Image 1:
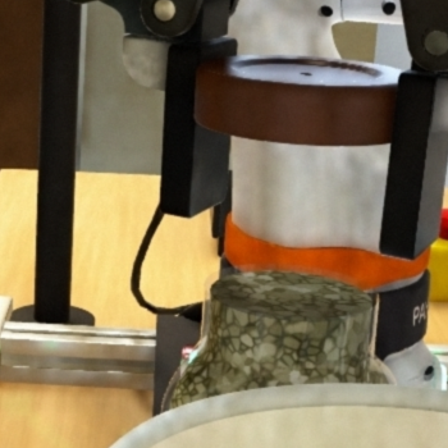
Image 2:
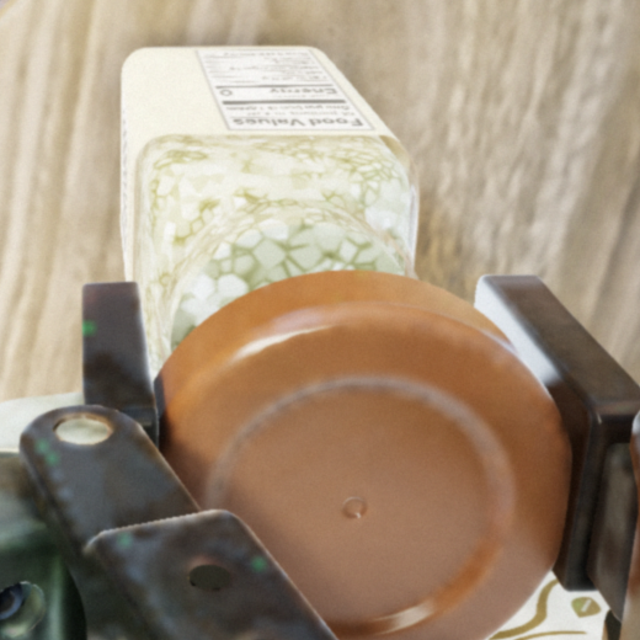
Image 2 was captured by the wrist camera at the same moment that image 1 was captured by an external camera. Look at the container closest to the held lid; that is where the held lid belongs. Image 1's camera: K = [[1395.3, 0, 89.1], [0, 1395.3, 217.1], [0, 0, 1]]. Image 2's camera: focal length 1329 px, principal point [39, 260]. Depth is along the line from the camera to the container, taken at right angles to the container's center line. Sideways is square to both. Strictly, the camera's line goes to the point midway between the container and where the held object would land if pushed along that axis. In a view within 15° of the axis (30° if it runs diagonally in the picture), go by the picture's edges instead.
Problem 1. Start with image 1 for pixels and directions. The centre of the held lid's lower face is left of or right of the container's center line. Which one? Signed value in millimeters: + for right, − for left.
-0.4
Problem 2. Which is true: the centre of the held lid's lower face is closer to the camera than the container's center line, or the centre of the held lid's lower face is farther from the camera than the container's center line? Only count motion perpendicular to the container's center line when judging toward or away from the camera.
Farther
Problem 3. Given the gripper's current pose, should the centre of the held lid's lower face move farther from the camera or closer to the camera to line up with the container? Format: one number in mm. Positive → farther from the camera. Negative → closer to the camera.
-2.2
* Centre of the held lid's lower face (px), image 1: [302, 125]
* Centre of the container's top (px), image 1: [290, 288]
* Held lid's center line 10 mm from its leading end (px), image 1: [306, 77]
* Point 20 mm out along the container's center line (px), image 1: [298, 197]
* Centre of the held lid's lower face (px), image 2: [336, 457]
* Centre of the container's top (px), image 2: [296, 345]
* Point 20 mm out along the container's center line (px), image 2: [322, 412]
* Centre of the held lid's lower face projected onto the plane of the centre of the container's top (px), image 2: [288, 332]
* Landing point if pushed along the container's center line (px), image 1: [289, 285]
